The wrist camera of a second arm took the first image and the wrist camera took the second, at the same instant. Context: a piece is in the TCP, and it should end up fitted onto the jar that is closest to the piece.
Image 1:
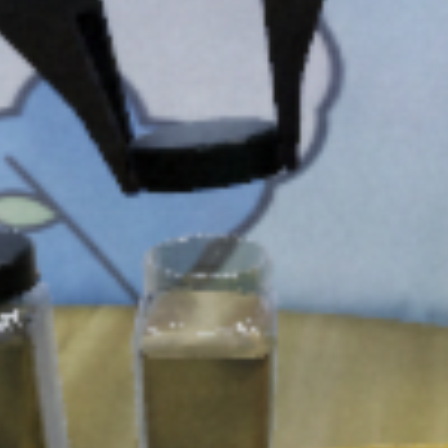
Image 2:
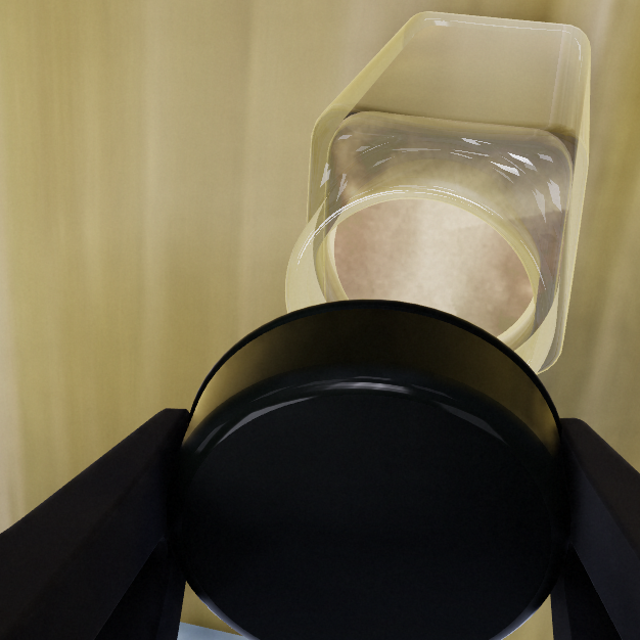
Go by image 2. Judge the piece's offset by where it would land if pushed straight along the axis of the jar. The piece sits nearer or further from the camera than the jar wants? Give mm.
Further, 6.7 mm.
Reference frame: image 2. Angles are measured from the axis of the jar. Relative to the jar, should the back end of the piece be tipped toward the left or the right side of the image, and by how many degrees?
Toward the left side, 7.7 degrees
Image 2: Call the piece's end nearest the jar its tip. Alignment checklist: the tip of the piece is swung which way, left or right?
left
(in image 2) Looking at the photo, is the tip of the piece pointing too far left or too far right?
It's pointing too far left.
